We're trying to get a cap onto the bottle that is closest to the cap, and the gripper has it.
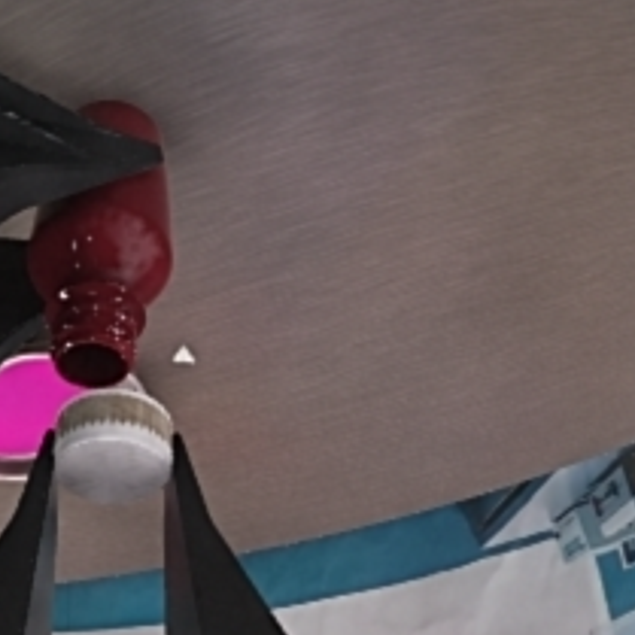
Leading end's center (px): (113, 427)
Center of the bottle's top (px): (92, 366)
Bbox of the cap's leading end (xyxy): [55, 387, 171, 460]
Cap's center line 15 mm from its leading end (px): (111, 474)
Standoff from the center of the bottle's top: 28.5 mm
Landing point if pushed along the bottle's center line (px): (115, 344)
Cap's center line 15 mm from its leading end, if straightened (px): (112, 478)
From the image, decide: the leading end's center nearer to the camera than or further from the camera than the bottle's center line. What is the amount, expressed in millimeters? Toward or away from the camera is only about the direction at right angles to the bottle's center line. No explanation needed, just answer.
Nearer, 10.5 mm
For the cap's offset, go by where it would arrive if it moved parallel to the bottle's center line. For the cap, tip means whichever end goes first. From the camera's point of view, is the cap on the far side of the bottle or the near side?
The near side
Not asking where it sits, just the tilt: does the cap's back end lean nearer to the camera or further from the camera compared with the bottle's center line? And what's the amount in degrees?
Nearer, 5.8 degrees
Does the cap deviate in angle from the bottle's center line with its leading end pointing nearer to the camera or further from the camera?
Further
